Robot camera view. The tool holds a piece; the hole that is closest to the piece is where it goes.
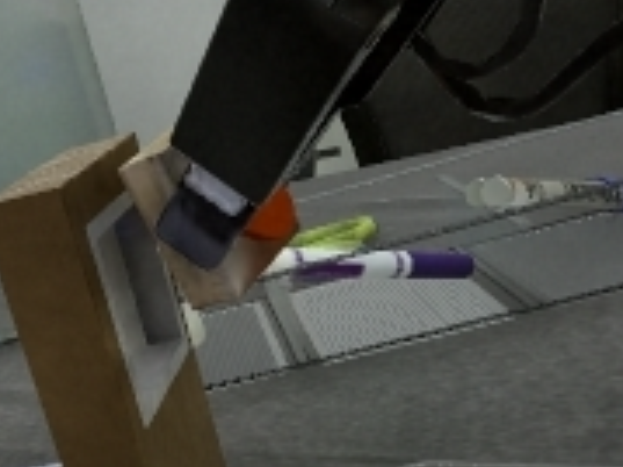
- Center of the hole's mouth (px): (144, 294)
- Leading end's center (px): (191, 209)
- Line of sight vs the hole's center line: 70.8°
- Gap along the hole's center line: 18.4 mm
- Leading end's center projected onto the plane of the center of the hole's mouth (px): (137, 220)
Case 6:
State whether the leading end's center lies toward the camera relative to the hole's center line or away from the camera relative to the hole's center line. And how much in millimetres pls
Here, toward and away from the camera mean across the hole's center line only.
Hard to tell from this view: probably between 4.0 mm away and 19.0 mm away. I'd look again from closer, or from another side.
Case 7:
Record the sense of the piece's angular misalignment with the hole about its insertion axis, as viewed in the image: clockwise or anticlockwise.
anticlockwise
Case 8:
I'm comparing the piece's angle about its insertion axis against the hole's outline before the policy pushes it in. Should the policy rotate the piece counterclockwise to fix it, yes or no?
No.
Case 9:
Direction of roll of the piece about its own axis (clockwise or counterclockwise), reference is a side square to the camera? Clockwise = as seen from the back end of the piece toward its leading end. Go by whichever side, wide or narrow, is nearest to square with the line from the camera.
Counterclockwise
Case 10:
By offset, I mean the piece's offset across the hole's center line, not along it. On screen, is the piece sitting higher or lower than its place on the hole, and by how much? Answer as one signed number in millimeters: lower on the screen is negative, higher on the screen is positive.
+24.0 mm
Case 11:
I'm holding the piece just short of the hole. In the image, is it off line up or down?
up
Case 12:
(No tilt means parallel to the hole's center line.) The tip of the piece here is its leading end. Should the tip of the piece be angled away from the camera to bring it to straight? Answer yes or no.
no
